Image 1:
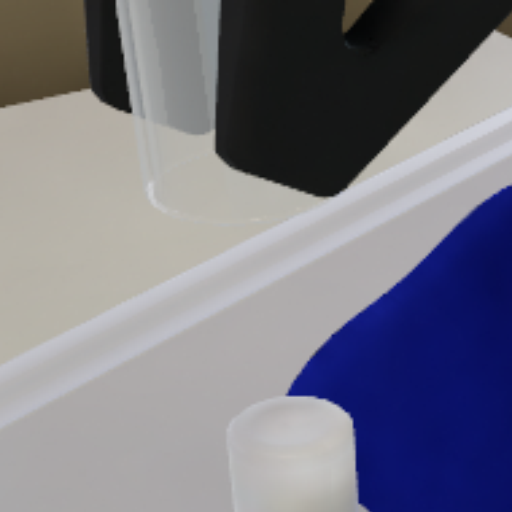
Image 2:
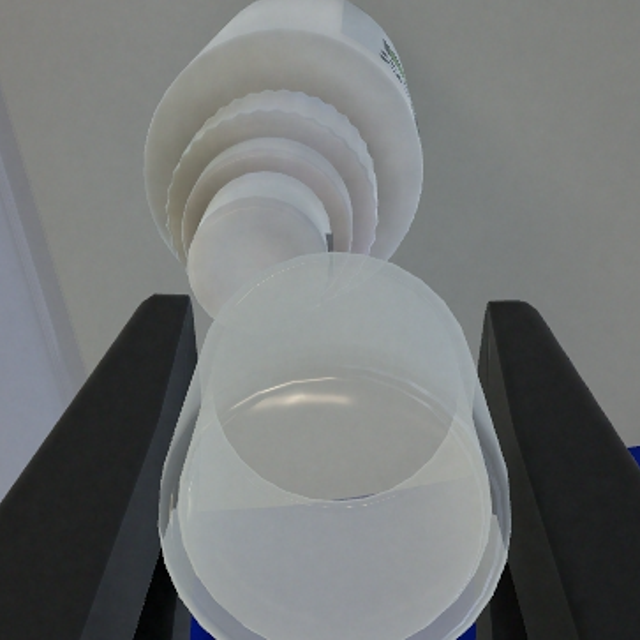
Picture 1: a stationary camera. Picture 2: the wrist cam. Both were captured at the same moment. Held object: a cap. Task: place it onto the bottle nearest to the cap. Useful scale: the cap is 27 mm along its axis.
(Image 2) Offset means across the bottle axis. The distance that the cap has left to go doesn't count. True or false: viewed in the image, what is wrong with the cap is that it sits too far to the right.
True

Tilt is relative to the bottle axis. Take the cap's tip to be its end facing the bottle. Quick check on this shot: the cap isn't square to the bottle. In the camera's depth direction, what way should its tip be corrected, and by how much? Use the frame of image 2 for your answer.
Toward the camera, 2°

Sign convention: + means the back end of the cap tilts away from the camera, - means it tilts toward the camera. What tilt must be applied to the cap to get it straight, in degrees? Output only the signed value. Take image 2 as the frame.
+2

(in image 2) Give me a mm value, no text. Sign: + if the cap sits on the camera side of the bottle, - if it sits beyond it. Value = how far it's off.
-1
